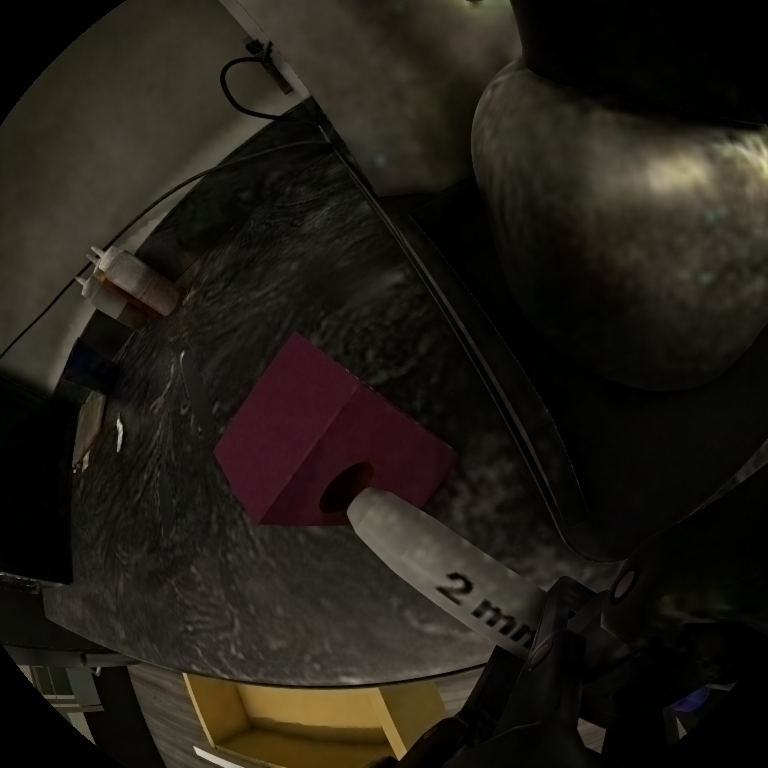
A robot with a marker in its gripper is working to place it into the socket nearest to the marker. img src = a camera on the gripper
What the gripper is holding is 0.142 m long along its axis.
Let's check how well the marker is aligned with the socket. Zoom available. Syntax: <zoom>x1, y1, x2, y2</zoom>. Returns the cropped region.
<zoom>280, 380, 580, 680</zoom>
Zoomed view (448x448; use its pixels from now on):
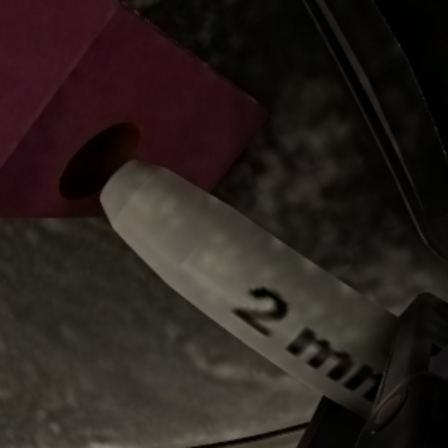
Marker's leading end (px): (116, 180)
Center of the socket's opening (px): (101, 162)
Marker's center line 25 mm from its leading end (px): (219, 259)
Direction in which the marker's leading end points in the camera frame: [-0.77, -0.48, 0.42]
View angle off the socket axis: 63.5 degrees
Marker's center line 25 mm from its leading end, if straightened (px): (209, 269)
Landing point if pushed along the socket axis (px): (95, 157)
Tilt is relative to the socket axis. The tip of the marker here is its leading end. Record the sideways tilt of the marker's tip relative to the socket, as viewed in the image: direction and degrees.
Left, 6.2°
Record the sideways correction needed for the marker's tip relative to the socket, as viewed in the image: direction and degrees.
Right, 6.2°
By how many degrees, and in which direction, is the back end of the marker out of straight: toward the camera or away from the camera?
7.1°, away from the camera
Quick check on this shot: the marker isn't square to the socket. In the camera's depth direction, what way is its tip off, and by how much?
Toward the camera, 7.1°
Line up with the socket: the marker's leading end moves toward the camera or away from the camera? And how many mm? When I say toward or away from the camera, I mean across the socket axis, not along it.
3 mm away
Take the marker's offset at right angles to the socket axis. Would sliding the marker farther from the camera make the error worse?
No
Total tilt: 9.4 degrees
